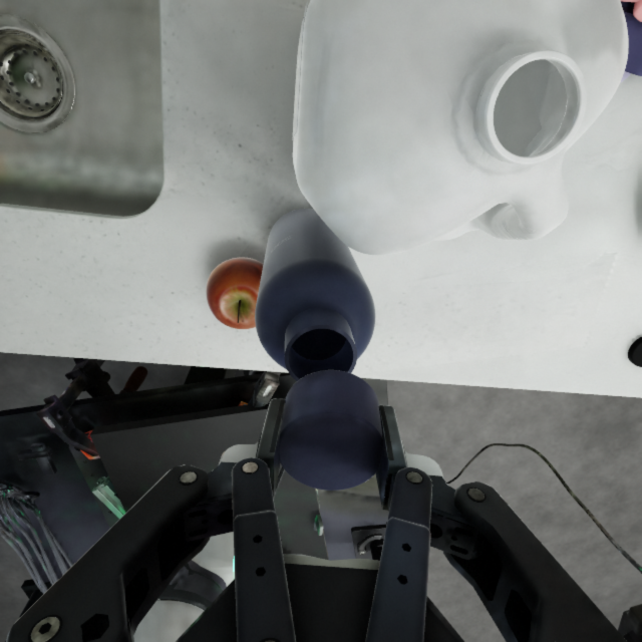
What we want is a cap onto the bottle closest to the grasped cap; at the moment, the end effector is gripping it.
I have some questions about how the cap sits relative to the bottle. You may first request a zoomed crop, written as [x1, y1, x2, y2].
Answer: [260, 320, 450, 510]
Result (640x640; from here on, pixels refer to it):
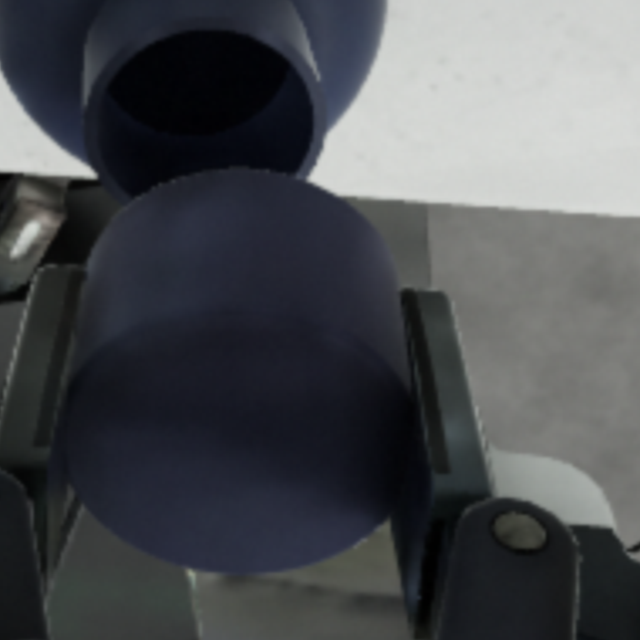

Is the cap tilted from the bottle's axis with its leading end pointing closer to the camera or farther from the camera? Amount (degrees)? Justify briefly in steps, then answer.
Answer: If it were straight, the cap would be seen about 37° from end-on
It's seen about 40° from end-on
Its tail end leans 40 - 37 = 3° farther from the camera, so its leading end points closer to the camera
So: 3° closer

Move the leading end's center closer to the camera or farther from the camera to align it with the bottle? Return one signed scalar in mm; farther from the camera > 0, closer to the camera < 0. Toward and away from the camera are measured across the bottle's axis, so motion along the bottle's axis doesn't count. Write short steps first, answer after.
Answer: Leading end at [241, 297], bottle at [205, 127]
Gap along the axis ≈ 28.7 mm
Pushed straight on, it lands at [224, 181]
Its miss has a component of 55.3 px farther from the camera
Scale that way ≈ 5.76 px/mm
Offset = 55.3 / 5.76 = 9.6 mm
So: -9.6

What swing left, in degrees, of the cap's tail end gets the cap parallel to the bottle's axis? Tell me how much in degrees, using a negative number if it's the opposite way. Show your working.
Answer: Leading end at [241, 297]
20 mm back along its center line: [238, 406]
If it were straight, that would be at [257, 399]
The difference has a component of 19.3 px left
At about 8.32 px/mm, that's 19.3 / 8.32 = 2.3 mm
Its tail end leans asin(2.3 / 20) = 7° that way, so its leading end points right
So: -7

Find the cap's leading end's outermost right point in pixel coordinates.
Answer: [401, 285]
